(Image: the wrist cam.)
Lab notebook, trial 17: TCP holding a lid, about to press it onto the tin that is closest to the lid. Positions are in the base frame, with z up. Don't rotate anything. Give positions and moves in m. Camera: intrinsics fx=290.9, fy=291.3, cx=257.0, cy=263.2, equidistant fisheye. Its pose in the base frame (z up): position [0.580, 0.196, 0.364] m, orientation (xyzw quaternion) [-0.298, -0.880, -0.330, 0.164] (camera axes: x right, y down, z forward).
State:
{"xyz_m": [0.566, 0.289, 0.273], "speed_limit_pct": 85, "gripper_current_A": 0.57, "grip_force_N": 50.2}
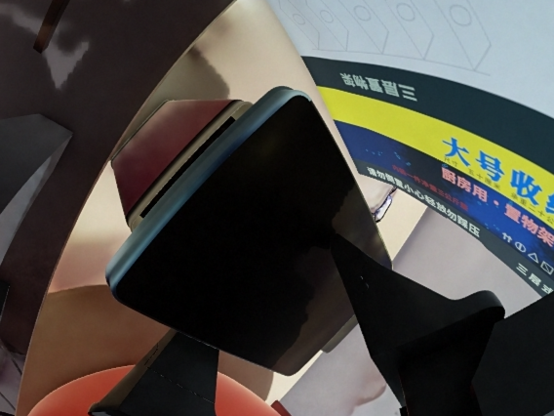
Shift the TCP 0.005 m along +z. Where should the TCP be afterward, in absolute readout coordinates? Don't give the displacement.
[0.566, 0.289, 0.278]
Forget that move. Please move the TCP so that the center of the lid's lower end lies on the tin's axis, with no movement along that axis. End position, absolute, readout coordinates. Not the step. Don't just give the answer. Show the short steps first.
Now at [0.566, 0.289, 0.273]
Move by [-0.008, 0.010, 0.000]
x: 0.566 - 0.008 = 0.558
y: 0.289 + 0.010 = 0.299
z: 0.273 + 0.000 = 0.273
Final answer: [0.558, 0.299, 0.273]
